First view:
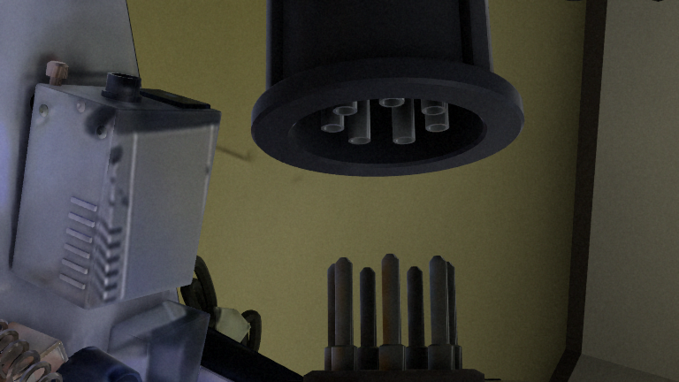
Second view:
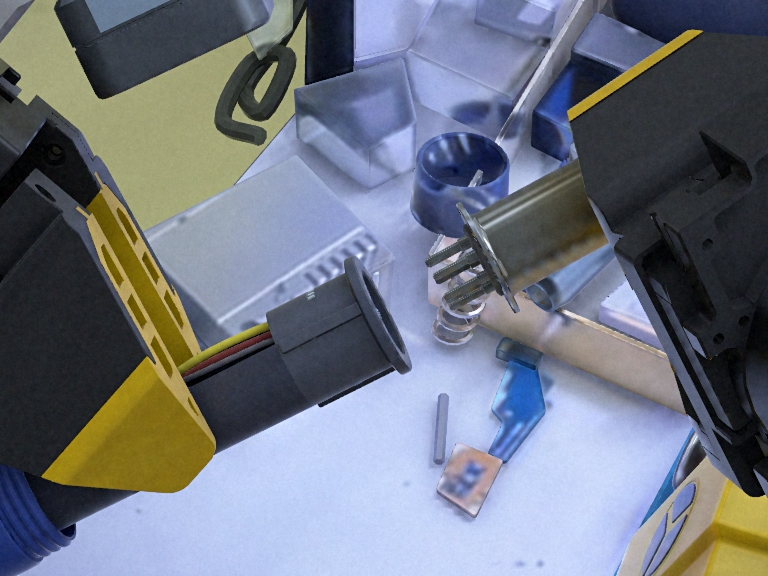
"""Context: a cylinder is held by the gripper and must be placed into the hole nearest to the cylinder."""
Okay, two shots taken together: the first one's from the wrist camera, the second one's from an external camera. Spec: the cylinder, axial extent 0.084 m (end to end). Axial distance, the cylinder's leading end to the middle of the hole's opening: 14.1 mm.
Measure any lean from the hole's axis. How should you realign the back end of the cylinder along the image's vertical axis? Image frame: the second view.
Tilt it down

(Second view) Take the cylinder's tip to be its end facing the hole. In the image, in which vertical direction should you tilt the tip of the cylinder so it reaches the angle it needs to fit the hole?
Up

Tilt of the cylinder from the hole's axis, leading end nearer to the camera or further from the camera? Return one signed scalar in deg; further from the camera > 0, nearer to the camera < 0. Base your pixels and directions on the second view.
-4

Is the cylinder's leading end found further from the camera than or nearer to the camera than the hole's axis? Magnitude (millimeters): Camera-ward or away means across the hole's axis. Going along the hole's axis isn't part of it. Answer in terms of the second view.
0.0 mm

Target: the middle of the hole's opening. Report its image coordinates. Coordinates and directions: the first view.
(386, 136)

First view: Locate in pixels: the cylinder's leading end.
(390, 261)

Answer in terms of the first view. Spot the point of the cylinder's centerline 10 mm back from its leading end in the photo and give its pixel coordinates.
(392, 357)

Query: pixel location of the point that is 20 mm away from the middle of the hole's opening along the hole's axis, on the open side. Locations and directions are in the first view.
(392, 317)

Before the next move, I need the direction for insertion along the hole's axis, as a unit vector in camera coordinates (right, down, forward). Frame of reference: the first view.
[-0.01, -0.96, 0.28]

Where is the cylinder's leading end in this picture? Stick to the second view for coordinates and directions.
(437, 285)

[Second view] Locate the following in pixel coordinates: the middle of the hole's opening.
(383, 312)

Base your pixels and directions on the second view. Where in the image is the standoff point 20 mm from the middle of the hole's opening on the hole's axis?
(460, 273)

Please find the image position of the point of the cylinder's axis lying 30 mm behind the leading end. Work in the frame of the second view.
(551, 222)

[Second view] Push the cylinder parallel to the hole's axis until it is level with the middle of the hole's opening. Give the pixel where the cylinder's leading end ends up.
(383, 312)

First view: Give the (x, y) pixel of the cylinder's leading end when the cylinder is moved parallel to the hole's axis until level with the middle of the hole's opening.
(386, 136)

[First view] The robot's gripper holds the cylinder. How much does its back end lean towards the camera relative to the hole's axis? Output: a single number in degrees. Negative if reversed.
-4
